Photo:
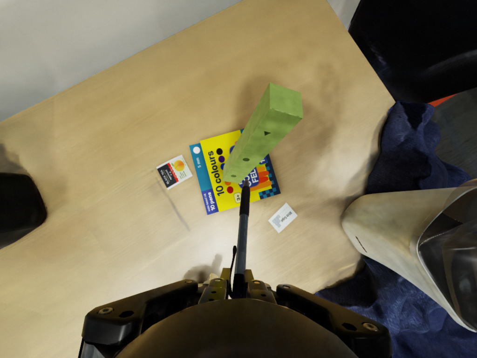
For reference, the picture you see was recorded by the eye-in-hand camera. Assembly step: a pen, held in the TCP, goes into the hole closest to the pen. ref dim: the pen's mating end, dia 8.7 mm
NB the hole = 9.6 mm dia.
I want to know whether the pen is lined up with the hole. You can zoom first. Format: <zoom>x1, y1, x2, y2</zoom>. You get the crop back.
<zoom>190, 120, 290, 220</zoom>
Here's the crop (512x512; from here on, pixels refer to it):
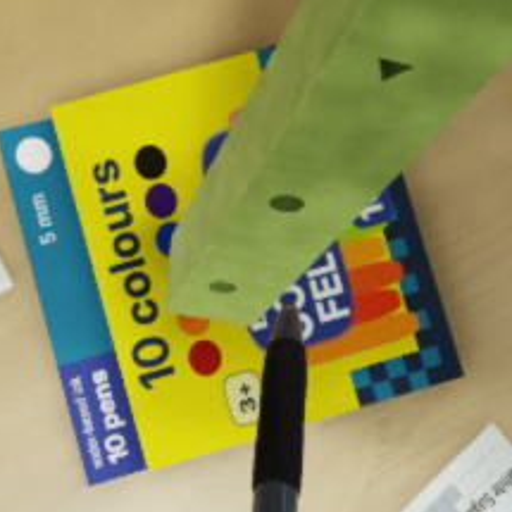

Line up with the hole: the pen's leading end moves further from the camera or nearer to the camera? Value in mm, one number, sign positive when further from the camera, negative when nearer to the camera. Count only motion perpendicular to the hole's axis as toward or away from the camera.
+6

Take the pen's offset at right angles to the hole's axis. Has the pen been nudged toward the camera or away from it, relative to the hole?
Toward it
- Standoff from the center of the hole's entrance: 32 mm
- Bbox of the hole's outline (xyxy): [269, 195, 304, 212]
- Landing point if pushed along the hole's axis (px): (295, 194)
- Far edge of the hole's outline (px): (286, 212)
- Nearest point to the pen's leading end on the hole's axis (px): (281, 313)
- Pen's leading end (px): (289, 306)
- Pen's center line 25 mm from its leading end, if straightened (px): (284, 400)
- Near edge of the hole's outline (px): (287, 195)
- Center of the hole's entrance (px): (286, 203)

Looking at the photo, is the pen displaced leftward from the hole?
No

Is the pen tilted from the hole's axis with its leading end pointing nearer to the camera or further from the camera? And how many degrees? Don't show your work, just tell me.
18° further
